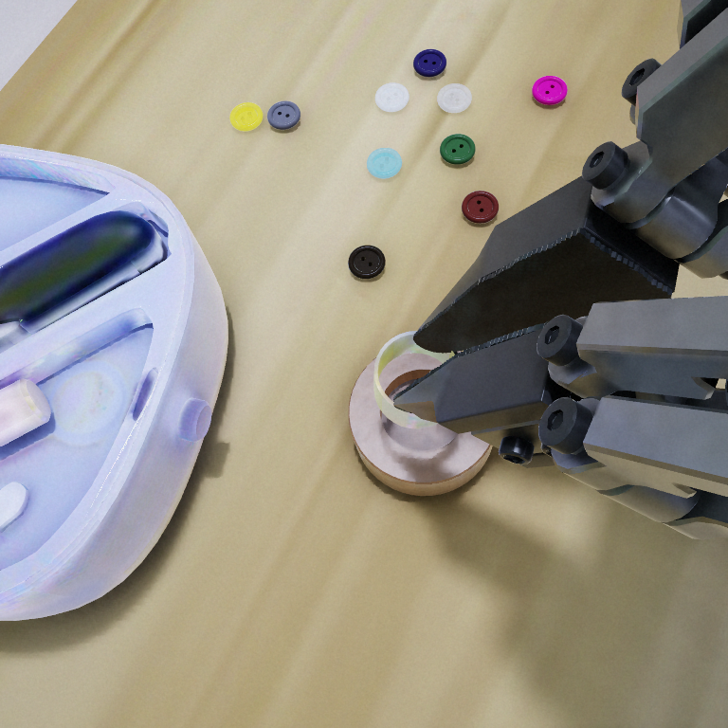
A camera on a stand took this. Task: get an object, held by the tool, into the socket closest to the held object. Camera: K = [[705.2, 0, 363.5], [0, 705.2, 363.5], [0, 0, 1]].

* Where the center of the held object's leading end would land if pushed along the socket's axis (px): (417, 413)
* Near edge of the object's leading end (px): (418, 429)
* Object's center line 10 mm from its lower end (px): (418, 372)
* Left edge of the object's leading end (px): (373, 390)

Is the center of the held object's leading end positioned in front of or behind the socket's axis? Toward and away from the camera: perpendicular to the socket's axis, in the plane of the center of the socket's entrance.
In front

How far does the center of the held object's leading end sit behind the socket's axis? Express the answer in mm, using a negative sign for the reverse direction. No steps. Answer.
-1
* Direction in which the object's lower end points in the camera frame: [0.01, 0.38, 0.93]

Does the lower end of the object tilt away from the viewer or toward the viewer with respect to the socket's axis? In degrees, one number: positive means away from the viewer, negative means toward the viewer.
0

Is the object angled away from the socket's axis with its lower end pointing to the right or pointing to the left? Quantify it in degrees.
Left, 5 degrees

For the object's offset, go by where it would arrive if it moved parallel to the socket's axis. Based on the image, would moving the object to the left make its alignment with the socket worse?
Yes
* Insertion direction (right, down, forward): [0.09, 0.38, 0.92]
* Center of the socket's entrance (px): (422, 409)
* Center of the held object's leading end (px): (416, 388)
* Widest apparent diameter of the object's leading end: 84 px
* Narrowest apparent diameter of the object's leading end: 78 px
